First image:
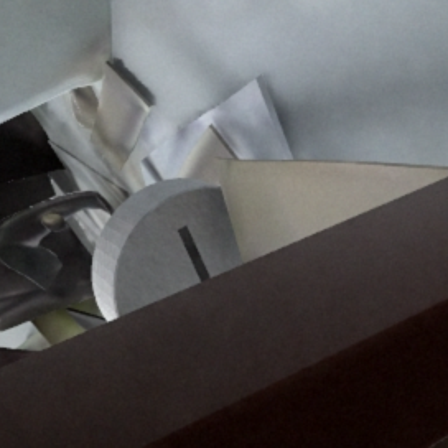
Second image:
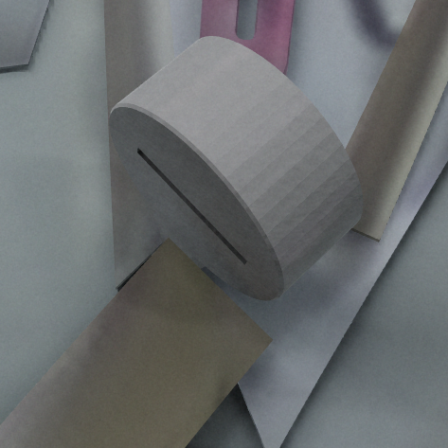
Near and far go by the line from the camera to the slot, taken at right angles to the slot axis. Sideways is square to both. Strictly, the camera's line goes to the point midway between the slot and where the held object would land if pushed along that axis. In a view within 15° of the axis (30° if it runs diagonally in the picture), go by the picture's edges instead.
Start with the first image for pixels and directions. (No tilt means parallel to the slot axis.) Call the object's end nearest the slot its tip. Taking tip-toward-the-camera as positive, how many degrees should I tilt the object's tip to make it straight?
9 degrees
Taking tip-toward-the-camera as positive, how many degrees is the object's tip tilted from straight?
-9 degrees
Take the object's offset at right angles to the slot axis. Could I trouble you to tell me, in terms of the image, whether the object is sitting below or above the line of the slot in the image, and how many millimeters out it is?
Above, 18 mm
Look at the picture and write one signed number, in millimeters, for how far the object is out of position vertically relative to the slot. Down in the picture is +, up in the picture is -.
-18 mm
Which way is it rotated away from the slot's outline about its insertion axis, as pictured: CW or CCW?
CW
